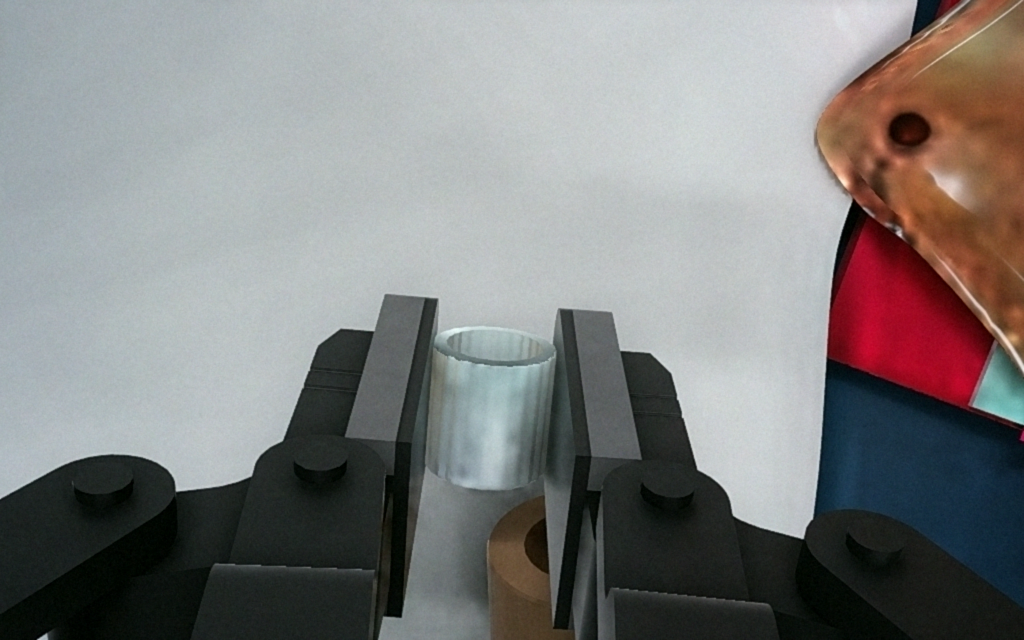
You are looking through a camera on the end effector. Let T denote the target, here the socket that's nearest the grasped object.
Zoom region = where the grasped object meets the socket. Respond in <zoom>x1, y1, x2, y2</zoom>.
<zoom>300, 170, 770, 640</zoom>
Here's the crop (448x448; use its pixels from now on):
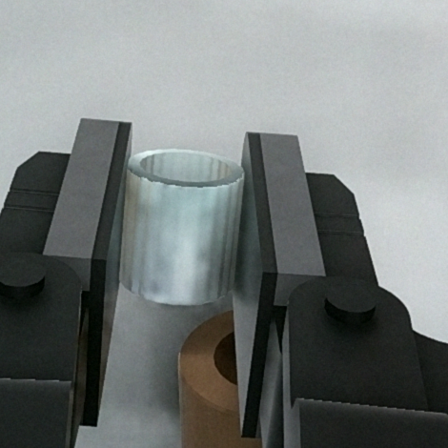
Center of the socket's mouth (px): (269, 356)
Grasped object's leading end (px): (175, 282)
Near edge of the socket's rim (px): (272, 392)
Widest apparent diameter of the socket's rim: 113 px
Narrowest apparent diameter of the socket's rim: 69 px
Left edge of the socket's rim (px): (213, 357)
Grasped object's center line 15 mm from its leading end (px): (184, 177)
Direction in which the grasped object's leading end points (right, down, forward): [-0.09, 0.95, 0.29]
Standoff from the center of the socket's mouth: 16.3 mm
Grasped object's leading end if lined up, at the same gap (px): (269, 260)
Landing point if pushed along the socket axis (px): (179, 380)

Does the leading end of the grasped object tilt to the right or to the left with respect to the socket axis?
Left

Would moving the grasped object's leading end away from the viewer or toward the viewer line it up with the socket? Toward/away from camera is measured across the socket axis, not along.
Away

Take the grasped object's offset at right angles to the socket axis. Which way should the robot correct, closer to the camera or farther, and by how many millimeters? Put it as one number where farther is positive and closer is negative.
+5.1 mm

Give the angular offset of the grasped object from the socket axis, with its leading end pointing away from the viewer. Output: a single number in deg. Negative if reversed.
-9

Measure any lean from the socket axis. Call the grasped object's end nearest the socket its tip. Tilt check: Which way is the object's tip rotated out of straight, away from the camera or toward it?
The tip is rotated 9° toward the camera.
